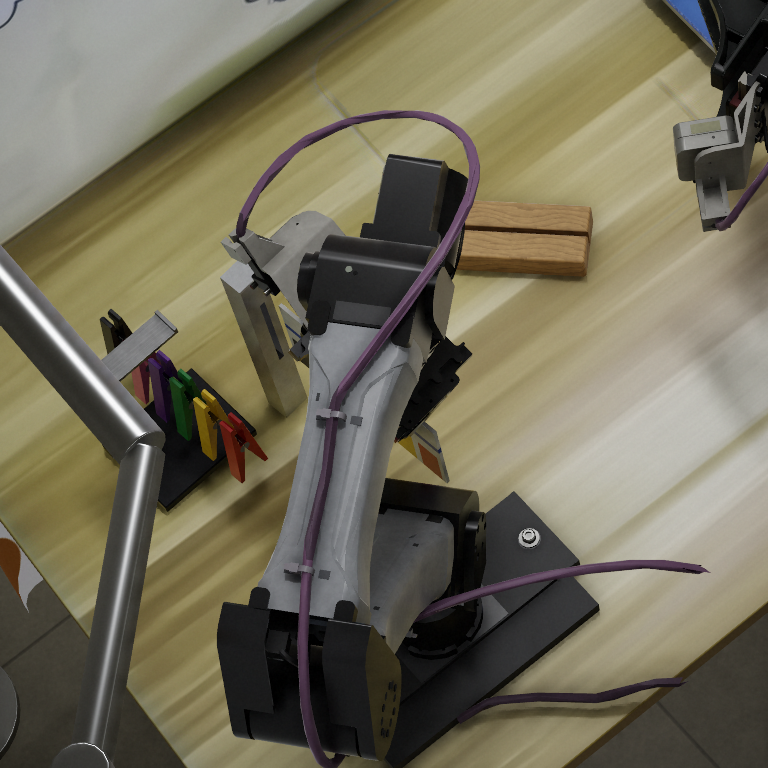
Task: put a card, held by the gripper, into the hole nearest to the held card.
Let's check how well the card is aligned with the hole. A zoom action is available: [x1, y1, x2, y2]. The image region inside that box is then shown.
[180, 180, 460, 460]
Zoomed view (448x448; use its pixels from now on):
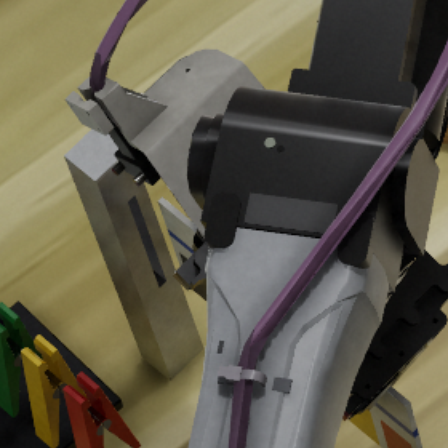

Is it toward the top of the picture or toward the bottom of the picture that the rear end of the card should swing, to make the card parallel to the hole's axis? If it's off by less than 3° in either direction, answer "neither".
neither
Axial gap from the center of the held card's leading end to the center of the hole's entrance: 16 mm
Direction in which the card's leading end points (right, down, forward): [-0.71, -0.58, 0.40]
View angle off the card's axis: 64°
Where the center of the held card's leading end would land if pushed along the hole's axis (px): (149, 221)
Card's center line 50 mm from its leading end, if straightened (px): (253, 306)
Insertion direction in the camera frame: [-0.71, -0.57, 0.41]
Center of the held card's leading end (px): (174, 241)

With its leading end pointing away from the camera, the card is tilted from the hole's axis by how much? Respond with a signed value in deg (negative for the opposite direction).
-1

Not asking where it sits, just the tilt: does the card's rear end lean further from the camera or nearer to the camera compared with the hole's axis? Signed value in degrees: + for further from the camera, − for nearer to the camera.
+1

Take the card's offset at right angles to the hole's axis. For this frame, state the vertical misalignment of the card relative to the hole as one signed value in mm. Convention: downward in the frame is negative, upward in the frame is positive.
+8 mm

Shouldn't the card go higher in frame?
No
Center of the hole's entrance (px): (147, 242)

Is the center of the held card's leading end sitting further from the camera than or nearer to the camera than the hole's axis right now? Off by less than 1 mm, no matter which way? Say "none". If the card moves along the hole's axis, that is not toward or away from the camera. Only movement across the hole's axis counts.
Nearer

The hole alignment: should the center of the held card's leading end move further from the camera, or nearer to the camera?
Further
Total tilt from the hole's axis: 1°
